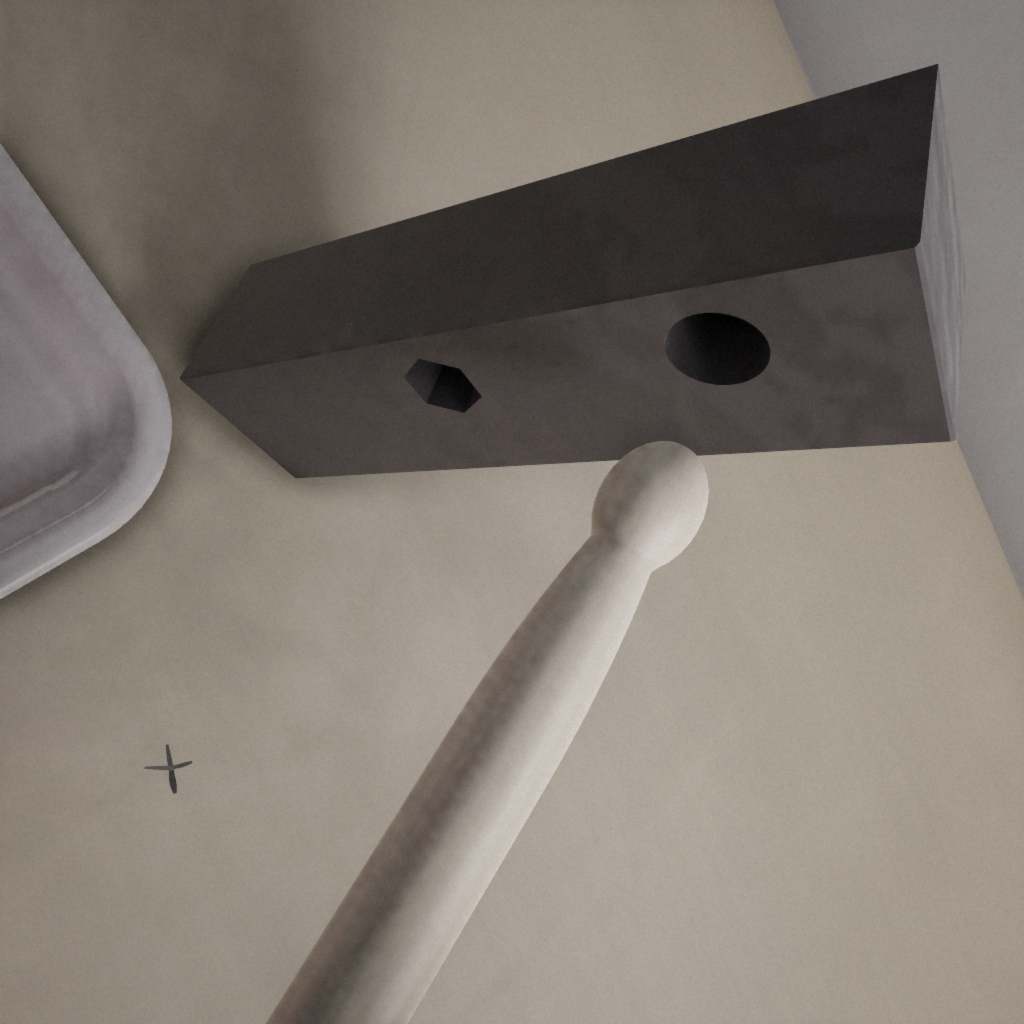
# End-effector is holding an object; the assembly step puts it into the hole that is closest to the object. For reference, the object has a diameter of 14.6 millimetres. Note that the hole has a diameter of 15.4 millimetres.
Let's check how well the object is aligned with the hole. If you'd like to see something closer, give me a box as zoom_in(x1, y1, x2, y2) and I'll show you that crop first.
zoom_in(320, 240, 910, 830)
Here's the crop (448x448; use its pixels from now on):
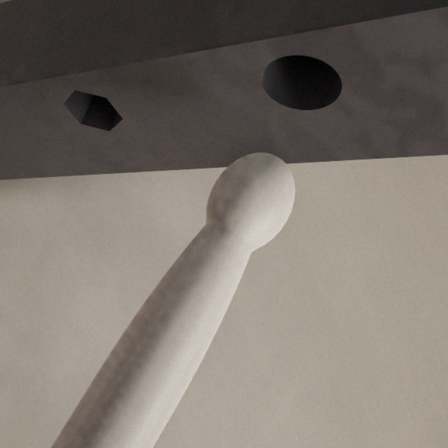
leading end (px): [276, 158]
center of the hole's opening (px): [300, 84]
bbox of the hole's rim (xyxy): [261, 55, 341, 110]
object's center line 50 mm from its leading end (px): [131, 397]
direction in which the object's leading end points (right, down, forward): [0.53, -0.82, 0.22]
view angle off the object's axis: 67.5°
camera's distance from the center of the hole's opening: 12.5 cm
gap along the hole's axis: 16.6 mm
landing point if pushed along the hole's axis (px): [293, 91]

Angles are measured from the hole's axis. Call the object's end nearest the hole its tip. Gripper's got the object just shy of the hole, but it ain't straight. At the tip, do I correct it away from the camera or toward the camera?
Away

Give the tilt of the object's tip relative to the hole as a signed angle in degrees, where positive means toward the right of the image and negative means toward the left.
+15.8°

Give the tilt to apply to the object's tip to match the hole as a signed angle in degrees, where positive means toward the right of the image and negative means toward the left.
-15.8°

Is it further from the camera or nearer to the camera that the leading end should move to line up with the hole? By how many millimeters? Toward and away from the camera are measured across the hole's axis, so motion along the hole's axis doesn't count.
nearer, 2.5 mm
